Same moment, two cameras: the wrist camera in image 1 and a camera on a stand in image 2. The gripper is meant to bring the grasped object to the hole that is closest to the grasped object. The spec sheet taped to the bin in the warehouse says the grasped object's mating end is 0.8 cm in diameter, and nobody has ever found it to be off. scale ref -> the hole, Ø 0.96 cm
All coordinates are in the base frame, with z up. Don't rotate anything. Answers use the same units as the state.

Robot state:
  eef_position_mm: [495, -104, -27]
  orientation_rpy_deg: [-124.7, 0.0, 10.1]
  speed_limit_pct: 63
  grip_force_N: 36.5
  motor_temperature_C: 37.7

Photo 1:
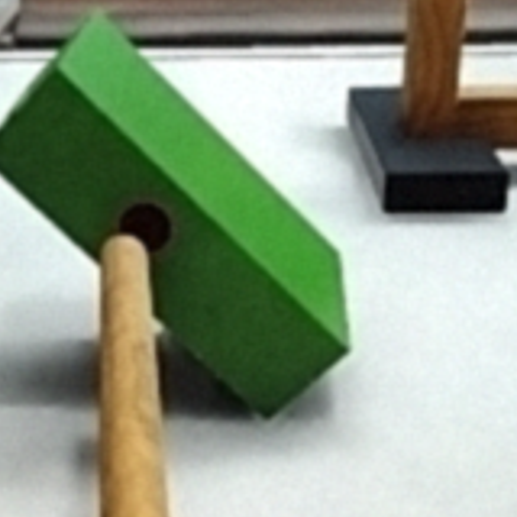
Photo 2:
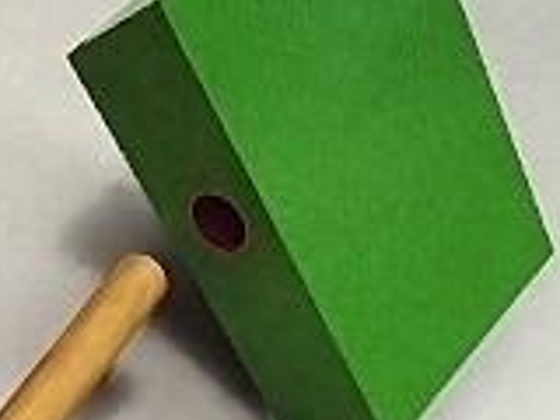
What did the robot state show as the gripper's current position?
[495, -104, -27]
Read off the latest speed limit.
63%
